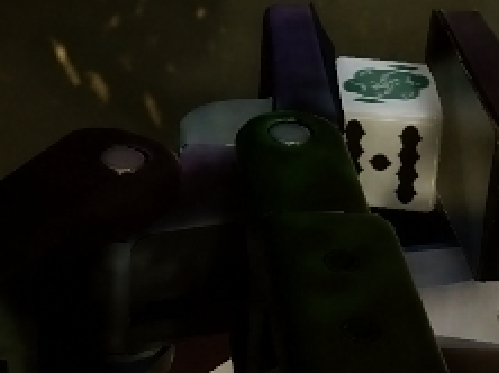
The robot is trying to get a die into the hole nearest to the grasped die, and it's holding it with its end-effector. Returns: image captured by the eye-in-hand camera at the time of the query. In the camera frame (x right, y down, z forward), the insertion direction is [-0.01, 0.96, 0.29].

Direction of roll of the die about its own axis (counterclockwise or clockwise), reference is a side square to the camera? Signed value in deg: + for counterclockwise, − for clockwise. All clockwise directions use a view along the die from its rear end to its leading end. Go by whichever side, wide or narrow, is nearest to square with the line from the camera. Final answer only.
0
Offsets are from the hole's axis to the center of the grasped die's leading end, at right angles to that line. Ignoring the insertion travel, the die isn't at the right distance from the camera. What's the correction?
Bring it closer to the camera.
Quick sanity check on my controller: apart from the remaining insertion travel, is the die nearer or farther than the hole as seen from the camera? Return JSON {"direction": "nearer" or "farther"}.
{"direction": "farther"}
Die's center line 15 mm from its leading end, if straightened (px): (385, 82)
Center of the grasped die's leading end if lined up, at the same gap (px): (377, 191)
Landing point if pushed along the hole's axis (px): (377, 208)
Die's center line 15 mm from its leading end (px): (387, 90)
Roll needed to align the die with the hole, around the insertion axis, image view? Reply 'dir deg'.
ccw 26
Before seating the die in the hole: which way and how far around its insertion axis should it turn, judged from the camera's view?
counterclockwise 26°
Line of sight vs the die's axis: 57 degrees
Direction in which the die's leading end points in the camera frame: [0.01, 0.89, 0.46]
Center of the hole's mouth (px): (375, 221)
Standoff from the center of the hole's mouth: 4.6 mm
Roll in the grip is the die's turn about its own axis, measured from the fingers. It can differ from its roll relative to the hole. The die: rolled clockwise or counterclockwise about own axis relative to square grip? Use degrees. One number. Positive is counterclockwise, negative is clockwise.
-11
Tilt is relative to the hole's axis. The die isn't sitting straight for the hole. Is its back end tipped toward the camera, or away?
Toward
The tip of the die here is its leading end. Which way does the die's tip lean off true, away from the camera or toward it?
Away
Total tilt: 10 degrees
